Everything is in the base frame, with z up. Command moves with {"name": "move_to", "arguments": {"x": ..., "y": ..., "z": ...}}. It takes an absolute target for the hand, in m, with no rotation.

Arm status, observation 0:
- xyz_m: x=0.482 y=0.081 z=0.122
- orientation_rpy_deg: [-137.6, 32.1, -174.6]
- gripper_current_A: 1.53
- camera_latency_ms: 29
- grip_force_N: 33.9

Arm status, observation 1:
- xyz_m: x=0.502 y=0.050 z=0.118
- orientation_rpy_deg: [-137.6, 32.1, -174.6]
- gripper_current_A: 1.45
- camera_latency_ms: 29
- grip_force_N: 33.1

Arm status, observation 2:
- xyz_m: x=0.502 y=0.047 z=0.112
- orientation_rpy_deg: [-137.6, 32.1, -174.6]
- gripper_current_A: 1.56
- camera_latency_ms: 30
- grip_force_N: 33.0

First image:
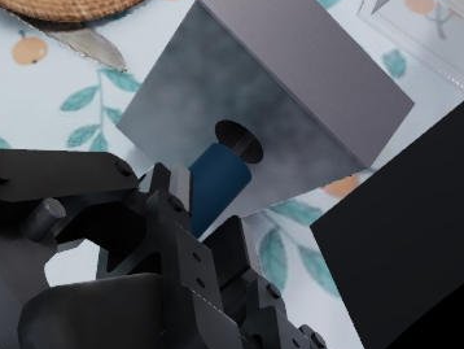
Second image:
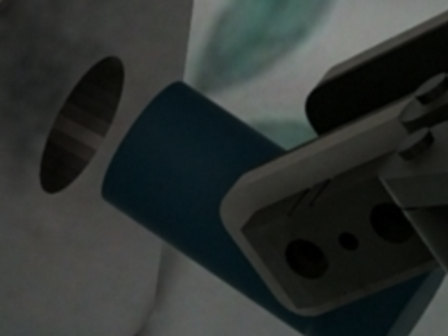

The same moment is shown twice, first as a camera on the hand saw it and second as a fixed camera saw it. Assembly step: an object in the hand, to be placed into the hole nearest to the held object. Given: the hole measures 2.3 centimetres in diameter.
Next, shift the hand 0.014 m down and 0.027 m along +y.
{"name": "move_to", "arguments": {"x": 0.502, "y": 0.074, "z": 0.098}}
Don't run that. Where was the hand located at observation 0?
x=0.482 y=0.081 z=0.122
